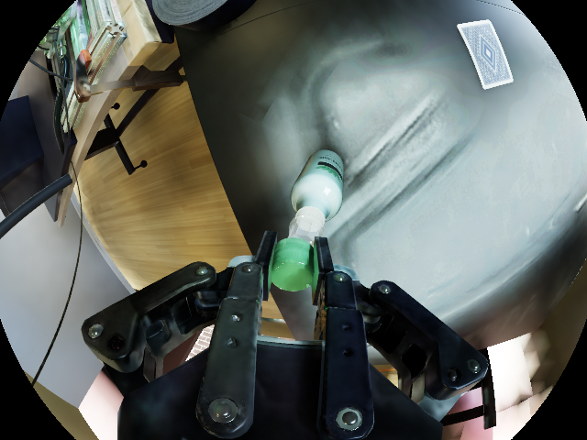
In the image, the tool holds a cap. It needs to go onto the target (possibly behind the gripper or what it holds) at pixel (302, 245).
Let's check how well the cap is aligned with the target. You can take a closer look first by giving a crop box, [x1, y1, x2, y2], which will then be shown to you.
[230, 200, 330, 300]
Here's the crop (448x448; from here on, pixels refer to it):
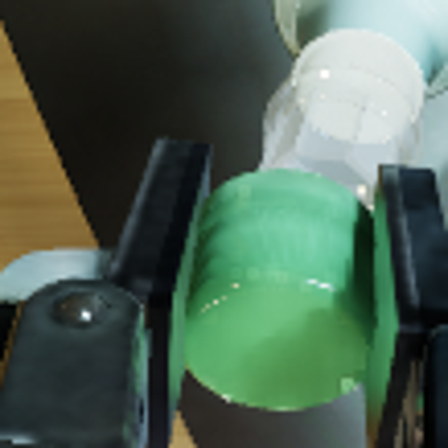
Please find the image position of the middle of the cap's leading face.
(283, 241)
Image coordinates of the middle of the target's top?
(321, 205)
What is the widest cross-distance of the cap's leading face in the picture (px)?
188 px
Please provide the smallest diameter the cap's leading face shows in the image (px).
138 px
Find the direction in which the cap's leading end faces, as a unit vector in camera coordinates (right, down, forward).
[0.04, -0.55, 0.84]
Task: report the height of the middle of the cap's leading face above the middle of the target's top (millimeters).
12 mm
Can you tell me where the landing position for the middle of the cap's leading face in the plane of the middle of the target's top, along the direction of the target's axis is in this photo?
(302, 186)
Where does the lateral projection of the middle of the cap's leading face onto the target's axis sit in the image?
(304, 260)
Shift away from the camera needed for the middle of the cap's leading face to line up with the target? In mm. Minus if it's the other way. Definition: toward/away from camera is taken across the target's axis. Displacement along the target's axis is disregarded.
2
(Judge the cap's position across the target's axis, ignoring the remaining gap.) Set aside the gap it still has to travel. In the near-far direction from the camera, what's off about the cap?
It's too near the camera.
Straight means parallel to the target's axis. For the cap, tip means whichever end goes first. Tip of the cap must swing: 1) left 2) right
2
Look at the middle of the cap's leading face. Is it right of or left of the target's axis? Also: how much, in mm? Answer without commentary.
left, 3 mm
